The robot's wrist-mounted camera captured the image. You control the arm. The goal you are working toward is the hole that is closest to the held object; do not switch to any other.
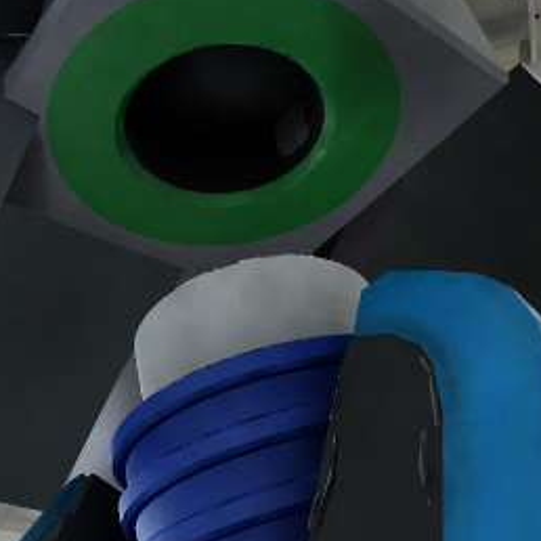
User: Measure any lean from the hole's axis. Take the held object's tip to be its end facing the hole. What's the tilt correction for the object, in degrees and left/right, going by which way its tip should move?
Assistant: 5° right

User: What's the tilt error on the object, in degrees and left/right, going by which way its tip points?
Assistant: 5° left

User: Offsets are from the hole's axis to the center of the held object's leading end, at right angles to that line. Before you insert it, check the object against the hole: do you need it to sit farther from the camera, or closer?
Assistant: Closer

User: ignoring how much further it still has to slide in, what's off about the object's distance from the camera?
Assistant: it's too far

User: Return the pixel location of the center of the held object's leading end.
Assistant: (254, 327)

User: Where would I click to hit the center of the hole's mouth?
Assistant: (225, 132)

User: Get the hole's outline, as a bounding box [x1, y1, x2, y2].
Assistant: [118, 46, 330, 204]

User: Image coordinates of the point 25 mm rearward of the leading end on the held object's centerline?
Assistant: (305, 501)

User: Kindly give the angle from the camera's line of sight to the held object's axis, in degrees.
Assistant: 59°

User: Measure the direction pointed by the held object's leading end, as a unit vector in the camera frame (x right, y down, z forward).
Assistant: [-0.28, -0.66, 0.70]

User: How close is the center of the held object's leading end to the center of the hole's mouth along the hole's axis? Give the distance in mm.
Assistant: 35.8 mm

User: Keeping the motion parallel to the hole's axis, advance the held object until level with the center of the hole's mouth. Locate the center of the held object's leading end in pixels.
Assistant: (225, 141)

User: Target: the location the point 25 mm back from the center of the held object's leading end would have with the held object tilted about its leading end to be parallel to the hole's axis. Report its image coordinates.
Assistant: (286, 505)

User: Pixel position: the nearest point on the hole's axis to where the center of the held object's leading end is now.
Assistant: (254, 318)
